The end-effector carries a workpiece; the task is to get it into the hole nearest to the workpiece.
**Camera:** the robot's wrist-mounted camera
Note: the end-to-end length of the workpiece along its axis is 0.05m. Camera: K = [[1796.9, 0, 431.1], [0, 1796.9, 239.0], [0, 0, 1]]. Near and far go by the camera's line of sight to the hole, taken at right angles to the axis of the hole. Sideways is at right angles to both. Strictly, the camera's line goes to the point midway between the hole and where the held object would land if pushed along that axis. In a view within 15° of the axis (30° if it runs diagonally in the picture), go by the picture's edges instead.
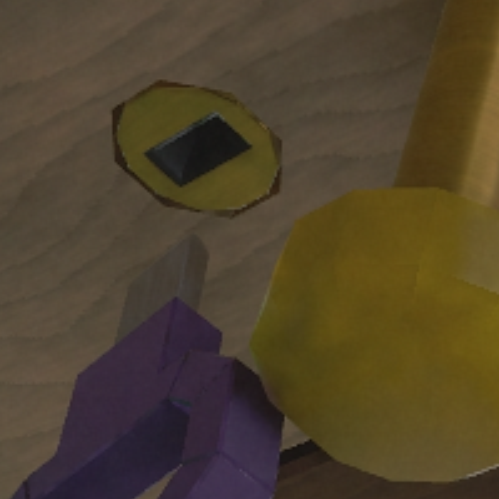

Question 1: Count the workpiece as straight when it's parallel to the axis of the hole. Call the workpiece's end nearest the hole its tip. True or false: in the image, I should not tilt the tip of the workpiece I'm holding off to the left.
True

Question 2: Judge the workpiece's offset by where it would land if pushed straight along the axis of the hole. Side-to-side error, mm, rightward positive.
1.9 mm

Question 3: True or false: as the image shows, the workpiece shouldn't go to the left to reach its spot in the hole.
False

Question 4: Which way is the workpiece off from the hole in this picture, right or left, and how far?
Right, 1.9 mm

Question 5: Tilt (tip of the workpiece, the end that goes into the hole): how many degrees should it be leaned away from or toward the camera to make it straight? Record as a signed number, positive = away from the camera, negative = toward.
-13°

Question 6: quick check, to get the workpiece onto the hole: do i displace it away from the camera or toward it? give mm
away from the camera, 6.9 mm

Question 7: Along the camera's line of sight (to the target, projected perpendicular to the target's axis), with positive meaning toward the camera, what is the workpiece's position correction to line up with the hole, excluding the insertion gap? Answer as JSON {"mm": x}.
{"mm": -6.9}

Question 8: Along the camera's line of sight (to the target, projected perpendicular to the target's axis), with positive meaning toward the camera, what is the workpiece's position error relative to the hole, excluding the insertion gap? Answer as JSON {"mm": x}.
{"mm": 6.9}

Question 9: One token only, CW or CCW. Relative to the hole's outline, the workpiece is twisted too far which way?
CCW

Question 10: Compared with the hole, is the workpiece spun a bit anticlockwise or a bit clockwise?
anticlockwise

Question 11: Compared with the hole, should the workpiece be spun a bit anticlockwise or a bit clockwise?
clockwise
